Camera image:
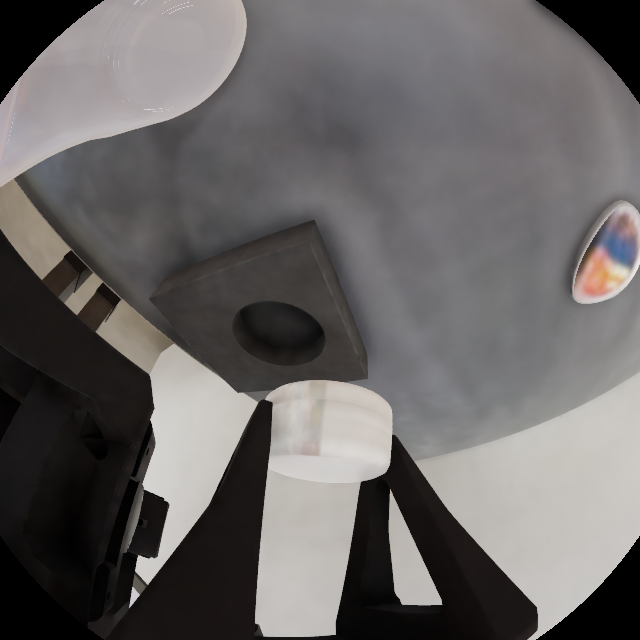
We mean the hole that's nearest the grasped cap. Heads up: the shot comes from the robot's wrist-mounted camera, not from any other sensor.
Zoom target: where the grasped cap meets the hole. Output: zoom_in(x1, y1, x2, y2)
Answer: zoom_in(60, 210, 450, 600)
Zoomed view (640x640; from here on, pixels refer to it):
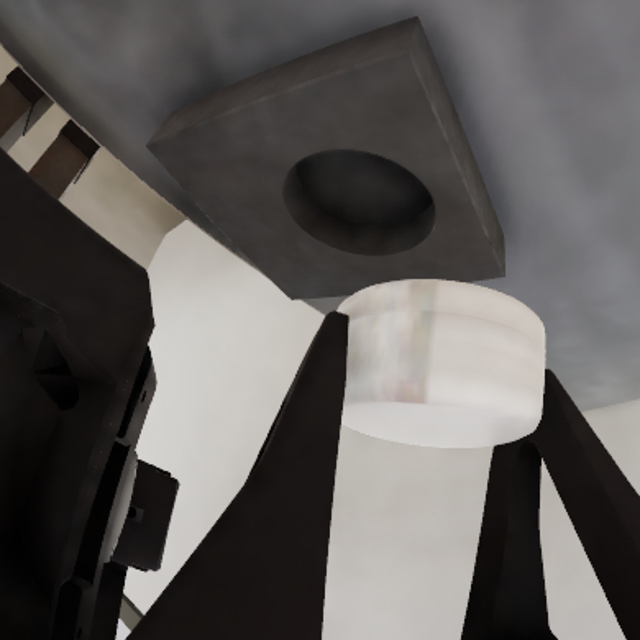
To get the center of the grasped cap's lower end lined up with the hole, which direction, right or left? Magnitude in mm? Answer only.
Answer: Left, 23.4 mm
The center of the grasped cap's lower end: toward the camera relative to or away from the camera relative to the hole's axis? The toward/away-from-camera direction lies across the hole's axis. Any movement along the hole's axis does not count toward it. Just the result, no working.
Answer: Toward
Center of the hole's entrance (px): [357, 209]
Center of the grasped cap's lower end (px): [439, 331]
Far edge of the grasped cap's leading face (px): [424, 366]
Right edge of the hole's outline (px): [434, 222]
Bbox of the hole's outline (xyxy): [283, 149, 435, 255]
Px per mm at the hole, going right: 3.6
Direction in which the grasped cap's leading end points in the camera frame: [0.10, -0.70, 0.71]
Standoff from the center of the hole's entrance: 38.0 mm
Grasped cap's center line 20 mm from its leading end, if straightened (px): [431, 427]
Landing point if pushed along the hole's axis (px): [449, 195]
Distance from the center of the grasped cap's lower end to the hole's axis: 26.2 mm
